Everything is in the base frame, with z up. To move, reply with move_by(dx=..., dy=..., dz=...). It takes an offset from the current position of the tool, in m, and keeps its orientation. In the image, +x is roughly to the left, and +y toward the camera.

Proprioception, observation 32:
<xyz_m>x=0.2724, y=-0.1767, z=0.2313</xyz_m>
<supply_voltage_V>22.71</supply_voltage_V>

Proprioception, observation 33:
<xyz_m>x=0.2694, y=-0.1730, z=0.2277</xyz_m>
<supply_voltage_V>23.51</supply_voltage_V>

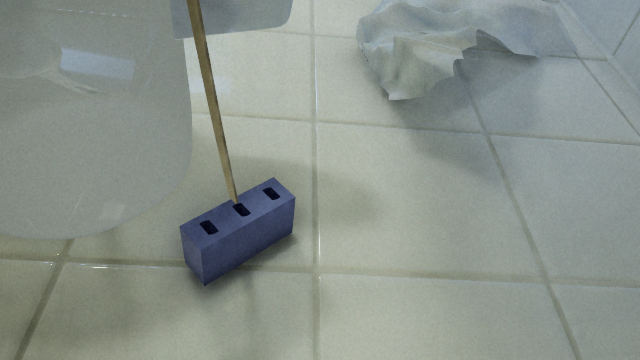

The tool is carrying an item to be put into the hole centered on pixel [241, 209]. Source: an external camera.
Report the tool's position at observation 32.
x=0.2724, y=-0.1767, z=0.2313

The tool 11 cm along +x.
move_by(dx=0.1100, dy=0.0000, dz=0.0000)

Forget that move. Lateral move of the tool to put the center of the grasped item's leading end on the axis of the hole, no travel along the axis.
move_by(dx=-0.0031, dy=-0.0055, dz=0.0000)
